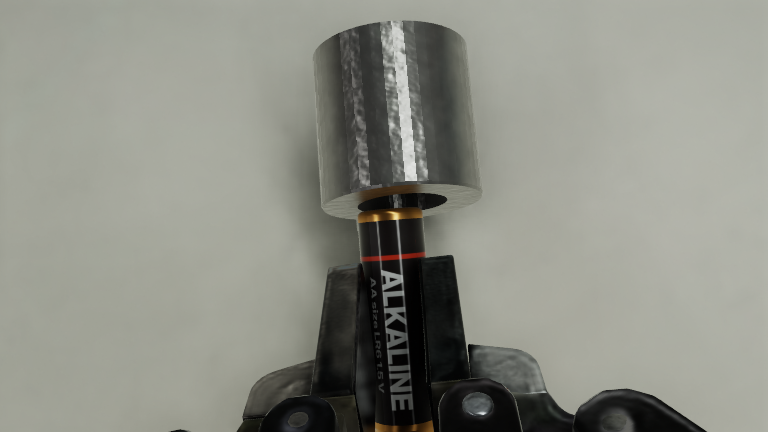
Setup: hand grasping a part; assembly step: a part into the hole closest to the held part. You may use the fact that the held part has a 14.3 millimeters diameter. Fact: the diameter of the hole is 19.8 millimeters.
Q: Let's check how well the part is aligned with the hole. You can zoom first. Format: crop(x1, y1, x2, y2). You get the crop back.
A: crop(320, 130, 620, 430)
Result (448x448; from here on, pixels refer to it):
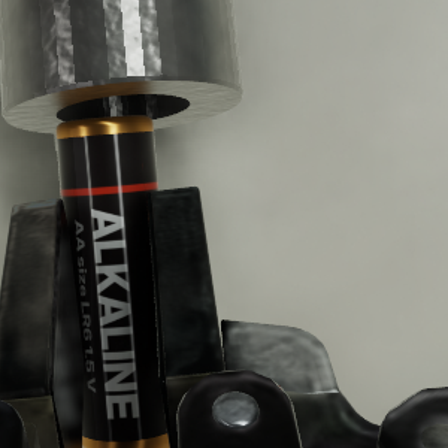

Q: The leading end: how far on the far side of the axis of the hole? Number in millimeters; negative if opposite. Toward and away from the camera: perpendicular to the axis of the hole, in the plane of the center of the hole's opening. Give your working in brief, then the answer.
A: Leading end at (103, 118), hole at (122, 110)
Gap along the axis ≈ 1.4 mm
Pushed straight in, it lands at (103, 109)
Its miss has a component of 2.5 px nearer to the camera
Scale that way ≈ 1.46 px/mm
Offset = 2.5 / 1.46 = 1.7 mm
So: -1.7

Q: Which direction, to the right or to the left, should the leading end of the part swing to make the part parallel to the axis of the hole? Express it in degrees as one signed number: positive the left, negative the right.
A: 0

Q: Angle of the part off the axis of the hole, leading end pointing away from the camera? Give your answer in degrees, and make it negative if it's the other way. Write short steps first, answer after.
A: If it were straight, the part would be seen about 78° from end-on
It's seen about 88° from end-on
Its tail end leans 88 - 78 = 10° further from the camera, so its leading end points nearer to the camera
So: -10
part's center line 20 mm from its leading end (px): (115, 258)
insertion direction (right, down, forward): [-0.08, -0.98, 0.19]
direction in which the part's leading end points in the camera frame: [-0.08, -1.00, 0.03]
